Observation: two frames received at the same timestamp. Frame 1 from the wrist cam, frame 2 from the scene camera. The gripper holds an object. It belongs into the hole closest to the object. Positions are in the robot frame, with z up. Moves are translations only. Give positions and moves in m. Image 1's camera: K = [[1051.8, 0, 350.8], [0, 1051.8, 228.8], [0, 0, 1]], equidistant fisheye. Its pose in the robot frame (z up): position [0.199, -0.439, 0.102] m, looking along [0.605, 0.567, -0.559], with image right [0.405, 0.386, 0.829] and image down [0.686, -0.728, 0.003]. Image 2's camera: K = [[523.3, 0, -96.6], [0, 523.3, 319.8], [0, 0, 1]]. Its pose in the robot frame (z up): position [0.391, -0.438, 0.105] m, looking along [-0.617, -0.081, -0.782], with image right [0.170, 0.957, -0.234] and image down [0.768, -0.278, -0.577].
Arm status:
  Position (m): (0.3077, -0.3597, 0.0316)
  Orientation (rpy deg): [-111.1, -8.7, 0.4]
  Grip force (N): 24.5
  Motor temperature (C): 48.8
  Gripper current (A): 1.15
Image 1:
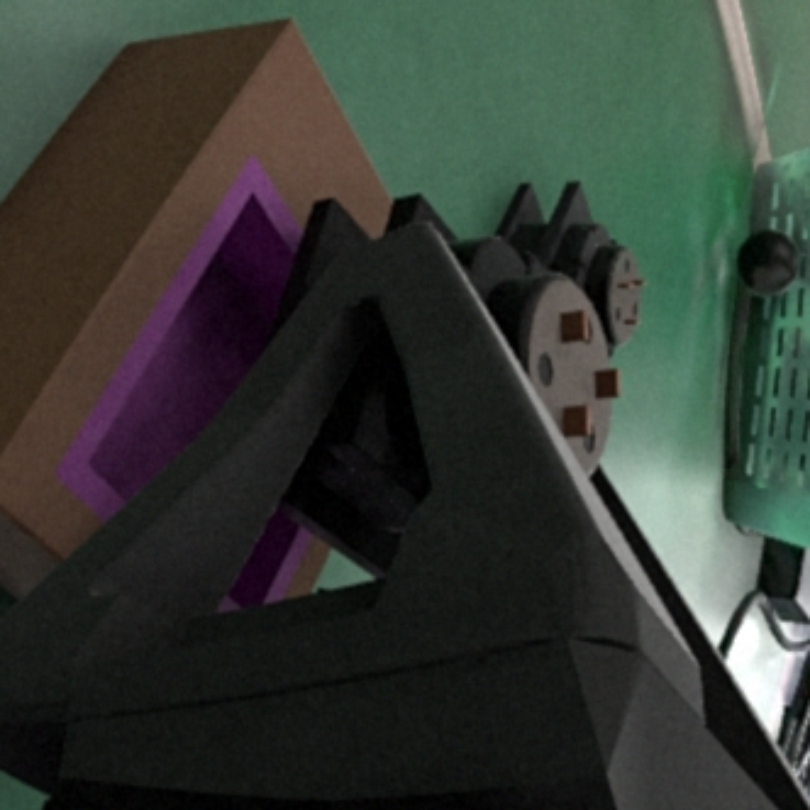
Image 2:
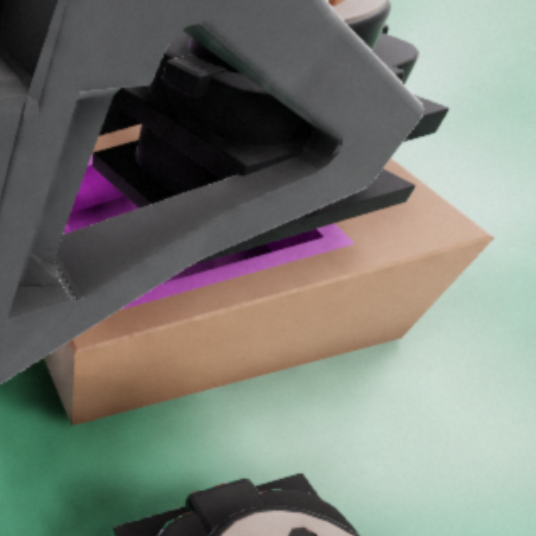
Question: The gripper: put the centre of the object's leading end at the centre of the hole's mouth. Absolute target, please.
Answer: (0.3002, -0.3687, 0.0222)
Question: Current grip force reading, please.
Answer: 24.5 N
